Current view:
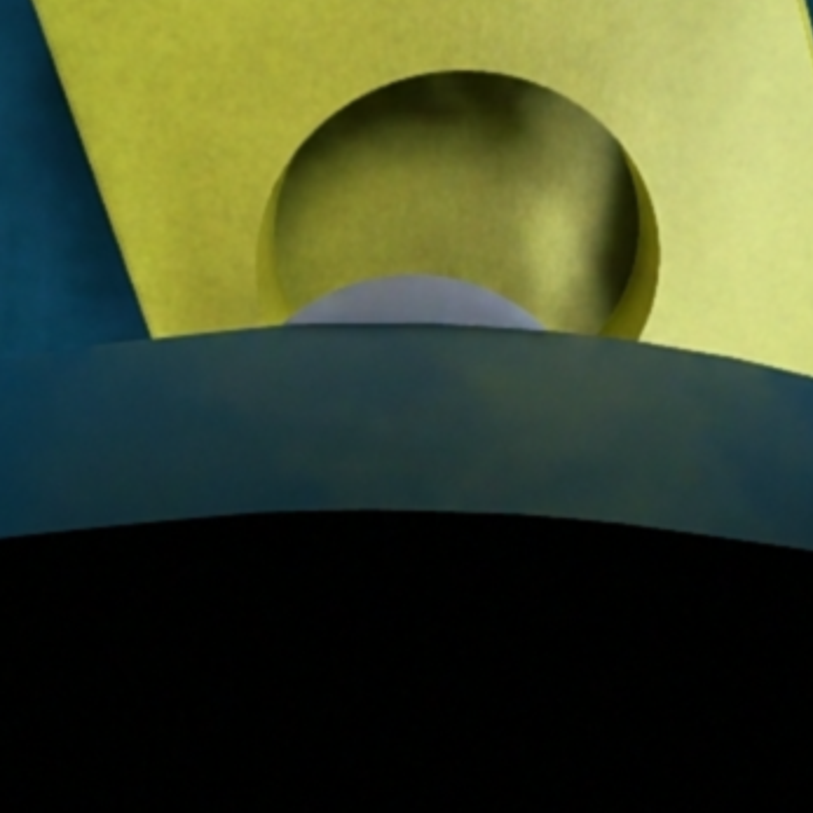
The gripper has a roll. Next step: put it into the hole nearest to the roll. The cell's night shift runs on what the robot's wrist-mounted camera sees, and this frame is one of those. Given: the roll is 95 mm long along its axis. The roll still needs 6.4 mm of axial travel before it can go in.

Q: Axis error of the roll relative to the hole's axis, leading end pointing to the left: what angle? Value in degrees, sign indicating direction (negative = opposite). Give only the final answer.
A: 1
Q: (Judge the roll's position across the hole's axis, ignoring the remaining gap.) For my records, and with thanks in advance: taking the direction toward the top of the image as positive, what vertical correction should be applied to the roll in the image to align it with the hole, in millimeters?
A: +23 mm
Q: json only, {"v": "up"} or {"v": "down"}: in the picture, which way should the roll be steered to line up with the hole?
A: {"v": "up"}
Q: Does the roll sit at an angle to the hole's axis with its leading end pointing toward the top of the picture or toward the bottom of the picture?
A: down
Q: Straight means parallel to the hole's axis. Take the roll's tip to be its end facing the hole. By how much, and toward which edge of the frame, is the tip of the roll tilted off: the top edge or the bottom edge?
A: 7° toward the bottom edge
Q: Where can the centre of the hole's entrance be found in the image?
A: (458, 264)
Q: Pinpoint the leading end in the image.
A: (408, 450)
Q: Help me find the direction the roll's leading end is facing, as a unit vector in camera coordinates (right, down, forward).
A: [-0.05, -0.10, 0.99]
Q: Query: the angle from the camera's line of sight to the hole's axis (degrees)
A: 11
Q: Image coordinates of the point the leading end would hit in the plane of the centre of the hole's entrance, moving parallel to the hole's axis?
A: (409, 435)
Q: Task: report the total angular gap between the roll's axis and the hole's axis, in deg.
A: 7
